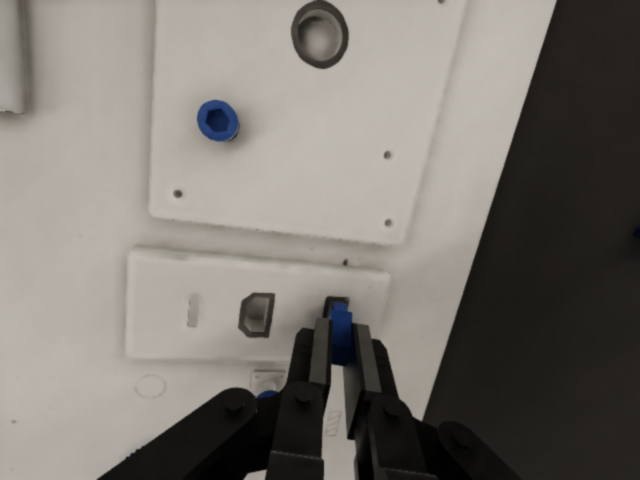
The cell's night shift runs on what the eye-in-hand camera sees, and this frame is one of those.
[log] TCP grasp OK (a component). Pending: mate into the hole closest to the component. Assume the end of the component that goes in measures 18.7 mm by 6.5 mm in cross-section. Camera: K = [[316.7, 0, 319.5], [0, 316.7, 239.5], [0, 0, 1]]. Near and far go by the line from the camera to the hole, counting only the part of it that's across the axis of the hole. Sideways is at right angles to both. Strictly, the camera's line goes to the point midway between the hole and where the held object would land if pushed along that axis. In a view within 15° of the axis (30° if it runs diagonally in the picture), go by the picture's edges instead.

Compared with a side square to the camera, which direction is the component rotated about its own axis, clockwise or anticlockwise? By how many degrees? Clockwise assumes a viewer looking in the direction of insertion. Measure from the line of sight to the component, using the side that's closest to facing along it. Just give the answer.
13 deg clockwise

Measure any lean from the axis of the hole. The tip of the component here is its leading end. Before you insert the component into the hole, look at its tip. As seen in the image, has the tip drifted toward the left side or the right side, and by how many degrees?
The right side, 12 degrees

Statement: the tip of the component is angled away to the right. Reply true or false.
true

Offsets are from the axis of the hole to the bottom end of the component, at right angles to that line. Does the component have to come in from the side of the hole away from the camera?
No

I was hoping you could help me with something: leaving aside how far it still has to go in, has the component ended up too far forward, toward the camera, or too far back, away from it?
forward

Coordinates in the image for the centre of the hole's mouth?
[333, 319]

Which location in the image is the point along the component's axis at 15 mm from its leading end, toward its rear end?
[337, 338]

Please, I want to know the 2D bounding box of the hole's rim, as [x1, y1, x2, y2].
[322, 300, 344, 336]

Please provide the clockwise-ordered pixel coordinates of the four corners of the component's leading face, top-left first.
[333, 301], [347, 303], [339, 337], [326, 335]

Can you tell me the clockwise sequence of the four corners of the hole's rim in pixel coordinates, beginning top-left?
[330, 300], [344, 301], [337, 336], [322, 336]

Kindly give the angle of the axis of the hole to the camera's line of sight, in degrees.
34

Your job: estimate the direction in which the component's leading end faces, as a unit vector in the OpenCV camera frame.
[0.02, -0.30, 0.96]

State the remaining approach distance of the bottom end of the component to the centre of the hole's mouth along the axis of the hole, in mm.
3.9 mm

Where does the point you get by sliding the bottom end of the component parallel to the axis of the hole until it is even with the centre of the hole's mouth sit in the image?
[334, 315]
